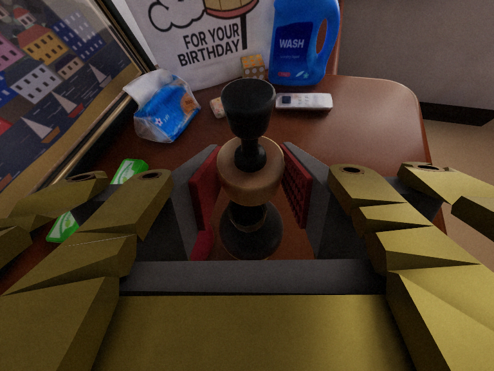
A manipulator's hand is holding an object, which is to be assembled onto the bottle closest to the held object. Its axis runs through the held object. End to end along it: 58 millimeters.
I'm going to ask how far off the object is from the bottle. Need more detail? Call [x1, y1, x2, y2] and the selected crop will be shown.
[130, 90, 360, 320]
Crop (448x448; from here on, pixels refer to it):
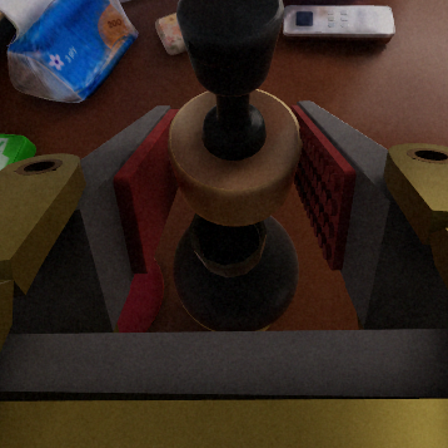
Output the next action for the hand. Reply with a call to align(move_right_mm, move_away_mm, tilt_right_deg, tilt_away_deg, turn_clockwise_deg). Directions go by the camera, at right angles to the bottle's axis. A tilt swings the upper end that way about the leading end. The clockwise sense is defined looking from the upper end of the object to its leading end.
align(-5.9, -7.4, -2, -2, 0)
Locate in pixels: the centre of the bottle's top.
(227, 229)
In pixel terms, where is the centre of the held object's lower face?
(235, 175)
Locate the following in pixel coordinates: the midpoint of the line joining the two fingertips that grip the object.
(234, 139)
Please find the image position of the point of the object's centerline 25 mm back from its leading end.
(233, 126)
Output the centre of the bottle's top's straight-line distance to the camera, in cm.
13.2 cm
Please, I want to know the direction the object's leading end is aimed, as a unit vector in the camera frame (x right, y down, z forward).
[0.04, 0.48, 0.87]
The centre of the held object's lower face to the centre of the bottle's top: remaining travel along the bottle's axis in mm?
31.7 mm
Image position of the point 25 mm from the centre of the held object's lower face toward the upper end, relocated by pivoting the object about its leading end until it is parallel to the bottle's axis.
(230, 130)
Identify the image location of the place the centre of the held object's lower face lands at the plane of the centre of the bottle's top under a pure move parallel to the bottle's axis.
(238, 211)
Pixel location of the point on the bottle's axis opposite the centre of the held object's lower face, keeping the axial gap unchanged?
(220, 198)
